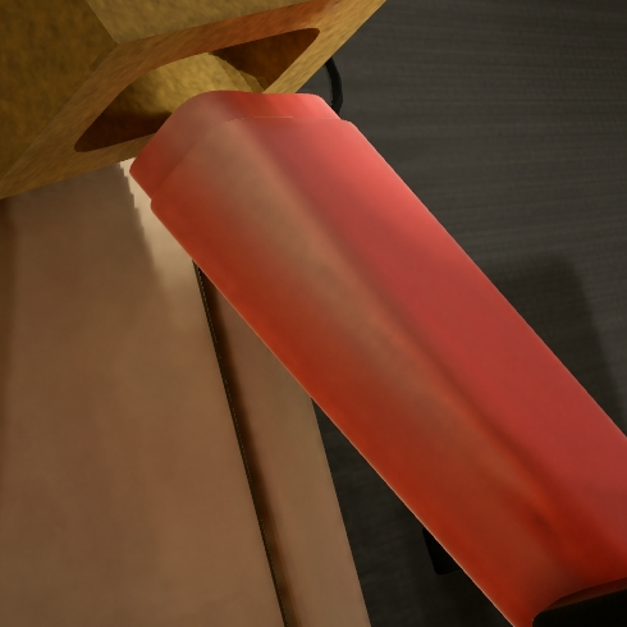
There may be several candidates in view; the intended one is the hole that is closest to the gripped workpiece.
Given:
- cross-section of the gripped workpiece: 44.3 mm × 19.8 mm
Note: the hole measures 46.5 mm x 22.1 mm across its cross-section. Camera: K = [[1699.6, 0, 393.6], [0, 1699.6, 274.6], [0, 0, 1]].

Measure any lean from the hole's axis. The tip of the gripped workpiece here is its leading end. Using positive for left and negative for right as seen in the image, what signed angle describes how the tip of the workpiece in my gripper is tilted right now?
5°
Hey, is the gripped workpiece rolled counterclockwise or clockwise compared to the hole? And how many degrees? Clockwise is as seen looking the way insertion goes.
13° clockwise
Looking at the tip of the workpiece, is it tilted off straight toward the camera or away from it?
Away
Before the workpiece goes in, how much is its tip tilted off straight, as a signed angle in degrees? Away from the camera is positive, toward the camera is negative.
+7°
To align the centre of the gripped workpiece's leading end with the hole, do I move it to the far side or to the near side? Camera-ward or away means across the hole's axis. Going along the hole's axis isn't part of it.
Near side
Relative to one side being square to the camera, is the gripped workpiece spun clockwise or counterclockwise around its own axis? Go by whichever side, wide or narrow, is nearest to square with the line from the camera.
Counterclockwise
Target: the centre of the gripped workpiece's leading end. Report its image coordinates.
[230, 134]
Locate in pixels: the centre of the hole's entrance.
[202, 87]
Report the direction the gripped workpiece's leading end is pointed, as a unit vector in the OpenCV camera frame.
[-0.64, -0.73, 0.24]
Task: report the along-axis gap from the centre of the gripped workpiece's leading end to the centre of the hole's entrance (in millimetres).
7.7
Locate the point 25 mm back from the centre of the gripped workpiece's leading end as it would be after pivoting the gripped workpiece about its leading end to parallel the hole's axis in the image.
[326, 268]
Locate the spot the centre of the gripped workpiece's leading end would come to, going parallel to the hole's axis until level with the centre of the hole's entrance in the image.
[201, 93]
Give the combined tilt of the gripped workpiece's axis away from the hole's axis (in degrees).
9
